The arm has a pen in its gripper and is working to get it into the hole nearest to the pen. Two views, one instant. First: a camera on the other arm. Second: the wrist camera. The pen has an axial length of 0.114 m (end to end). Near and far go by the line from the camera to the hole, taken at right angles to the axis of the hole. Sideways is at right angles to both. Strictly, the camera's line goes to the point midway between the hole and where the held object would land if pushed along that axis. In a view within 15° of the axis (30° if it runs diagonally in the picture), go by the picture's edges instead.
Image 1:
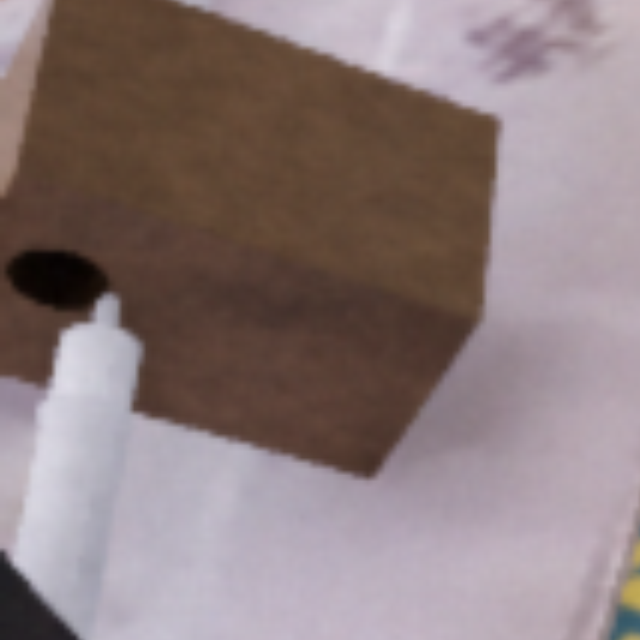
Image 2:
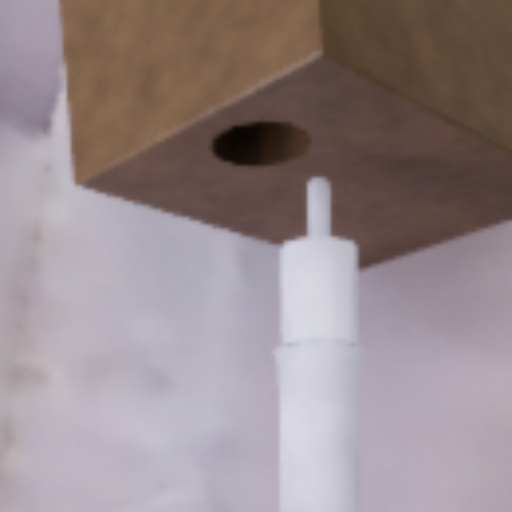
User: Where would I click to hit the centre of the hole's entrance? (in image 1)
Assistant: [58, 279]
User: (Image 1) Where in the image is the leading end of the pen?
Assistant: [110, 296]
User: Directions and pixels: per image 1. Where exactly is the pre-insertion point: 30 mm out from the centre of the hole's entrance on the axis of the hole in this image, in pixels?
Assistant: [25, 441]
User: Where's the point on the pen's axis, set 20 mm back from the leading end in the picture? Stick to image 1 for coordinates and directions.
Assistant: [88, 411]
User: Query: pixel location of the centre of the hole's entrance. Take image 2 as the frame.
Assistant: [261, 145]
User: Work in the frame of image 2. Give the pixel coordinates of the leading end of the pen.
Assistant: [318, 177]
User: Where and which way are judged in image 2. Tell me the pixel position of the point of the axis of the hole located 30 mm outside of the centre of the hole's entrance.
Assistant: [278, 389]
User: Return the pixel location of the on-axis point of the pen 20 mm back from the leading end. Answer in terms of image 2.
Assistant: [319, 341]
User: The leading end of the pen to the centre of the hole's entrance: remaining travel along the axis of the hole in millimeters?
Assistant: 3.7 mm
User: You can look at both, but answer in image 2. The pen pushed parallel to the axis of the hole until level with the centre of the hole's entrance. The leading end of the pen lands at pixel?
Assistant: [316, 146]
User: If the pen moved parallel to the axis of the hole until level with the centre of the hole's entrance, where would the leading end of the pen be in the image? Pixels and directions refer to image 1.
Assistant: [114, 277]
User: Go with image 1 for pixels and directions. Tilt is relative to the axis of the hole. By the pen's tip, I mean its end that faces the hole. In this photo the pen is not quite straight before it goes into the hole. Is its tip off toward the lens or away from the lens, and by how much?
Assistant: Toward the lens, 6°
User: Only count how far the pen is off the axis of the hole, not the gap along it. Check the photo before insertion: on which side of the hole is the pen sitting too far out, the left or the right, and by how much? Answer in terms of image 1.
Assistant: The right, 6.4 mm
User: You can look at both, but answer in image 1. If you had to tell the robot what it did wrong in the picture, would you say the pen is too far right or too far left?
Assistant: I'd say it's too far right.
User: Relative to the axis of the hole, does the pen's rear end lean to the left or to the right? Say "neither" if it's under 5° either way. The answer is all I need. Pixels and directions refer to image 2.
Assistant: neither
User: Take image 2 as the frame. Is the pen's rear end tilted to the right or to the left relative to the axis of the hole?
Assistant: Left
